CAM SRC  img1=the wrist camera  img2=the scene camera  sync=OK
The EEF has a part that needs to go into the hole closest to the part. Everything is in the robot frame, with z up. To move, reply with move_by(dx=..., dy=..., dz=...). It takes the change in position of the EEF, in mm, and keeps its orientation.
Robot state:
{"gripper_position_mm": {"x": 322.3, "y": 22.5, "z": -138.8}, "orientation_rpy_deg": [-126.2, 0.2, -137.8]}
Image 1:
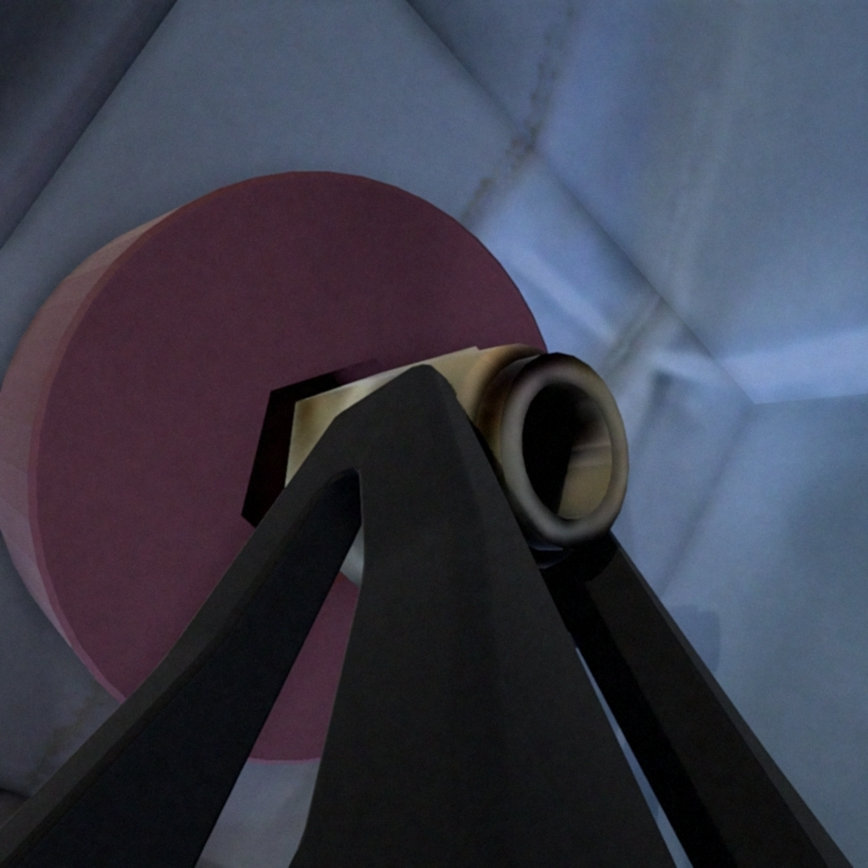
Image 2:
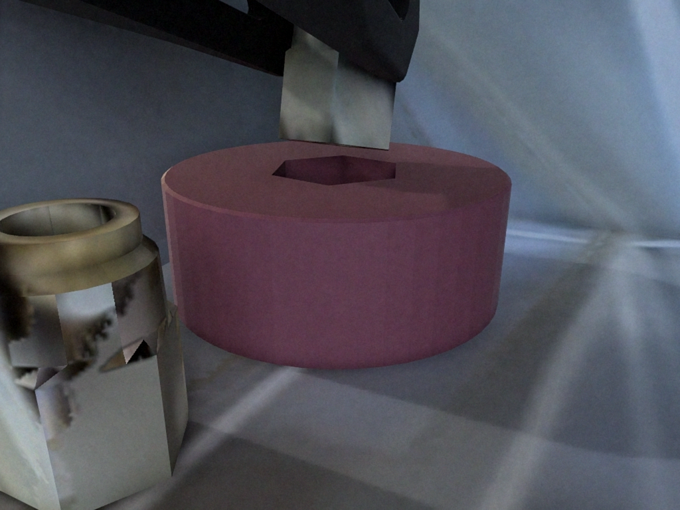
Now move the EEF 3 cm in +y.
move_by(dx=0.0, dy=30.0, dz=0.0)
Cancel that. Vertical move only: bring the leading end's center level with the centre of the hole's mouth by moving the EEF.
move_by(dx=0.0, dy=0.0, dz=-6.0)
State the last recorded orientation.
[-126.2, 0.2, -137.8]
